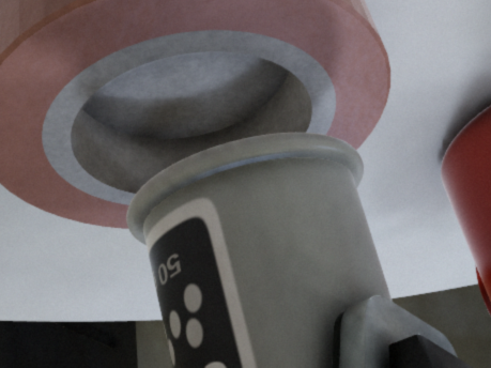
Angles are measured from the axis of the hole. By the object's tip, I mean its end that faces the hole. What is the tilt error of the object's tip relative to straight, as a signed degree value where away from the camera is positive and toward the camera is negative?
-6°

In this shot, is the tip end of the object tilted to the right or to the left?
It's tilted to the left.

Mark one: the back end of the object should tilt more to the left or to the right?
left

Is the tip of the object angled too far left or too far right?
Too far left

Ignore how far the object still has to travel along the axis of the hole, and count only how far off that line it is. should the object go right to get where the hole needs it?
no
